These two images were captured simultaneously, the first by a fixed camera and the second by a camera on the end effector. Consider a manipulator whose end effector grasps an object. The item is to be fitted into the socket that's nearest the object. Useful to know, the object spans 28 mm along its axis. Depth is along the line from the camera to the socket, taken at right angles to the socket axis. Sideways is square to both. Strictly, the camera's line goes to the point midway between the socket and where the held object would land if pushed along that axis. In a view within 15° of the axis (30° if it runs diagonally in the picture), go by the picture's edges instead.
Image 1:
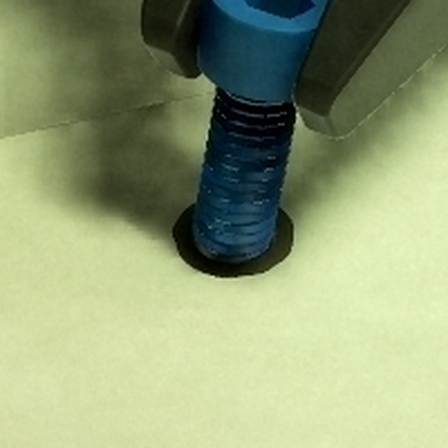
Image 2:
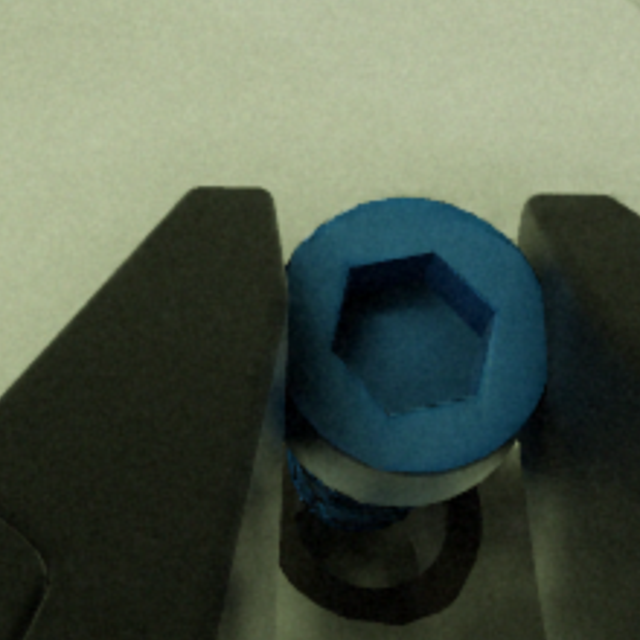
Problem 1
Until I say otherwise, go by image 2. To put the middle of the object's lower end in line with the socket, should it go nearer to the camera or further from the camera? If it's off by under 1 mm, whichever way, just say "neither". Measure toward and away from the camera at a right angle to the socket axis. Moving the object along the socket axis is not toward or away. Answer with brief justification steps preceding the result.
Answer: Image 2: bottom at (358, 457), socket at (371, 511)
Image 1: bottom at (231, 236), socket at (234, 233)
Let g be the gap along the axis, d the offset away from image 2's camera, and s the offset to the right in image 2
s ≈ -1.8 mm
In image 2 it looks 2.4 mm out along the axis: 0.37 g + 0.93 d + 0.02 s = 2.4
In image 1 it looks -0.3 mm out along the axis: 0.73 g - 0.43 d + 0.53 s = -0.3
Solving: g = 2.0 mm, d = 1.8 mm
=> Nearer
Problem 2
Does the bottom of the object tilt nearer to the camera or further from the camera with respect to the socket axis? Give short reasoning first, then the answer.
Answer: Bottom at (358, 457)
20 mm back along its center line: (394, 373)
If it were straight, that would be at (418, 309)
The difference has a component of 65.5 px nearer to the camera
At about 18.56 px/mm, that's 65.5 / 18.56 = 3.5 mm
Its top leans asin(3.5 / 20) = 10° that way, so its bottom points further from the camera
=> Further
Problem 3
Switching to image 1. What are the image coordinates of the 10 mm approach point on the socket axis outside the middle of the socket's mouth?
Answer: (236, 160)
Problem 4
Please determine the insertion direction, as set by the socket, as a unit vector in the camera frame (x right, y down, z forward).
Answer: [-0.09, 0.82, 0.56]
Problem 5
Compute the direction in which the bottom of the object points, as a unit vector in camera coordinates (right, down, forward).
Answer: [-0.21, 0.87, 0.44]
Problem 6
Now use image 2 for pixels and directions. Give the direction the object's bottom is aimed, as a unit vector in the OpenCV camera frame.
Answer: [0.00, 0.41, 0.91]
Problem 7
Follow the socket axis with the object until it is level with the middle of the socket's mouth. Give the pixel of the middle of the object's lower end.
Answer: (353, 469)
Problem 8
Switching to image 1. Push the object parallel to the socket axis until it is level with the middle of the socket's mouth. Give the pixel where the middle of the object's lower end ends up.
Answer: (231, 250)
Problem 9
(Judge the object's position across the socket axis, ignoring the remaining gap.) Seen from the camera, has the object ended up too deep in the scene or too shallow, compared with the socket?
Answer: Too shallow
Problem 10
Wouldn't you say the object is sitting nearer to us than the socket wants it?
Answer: Yes
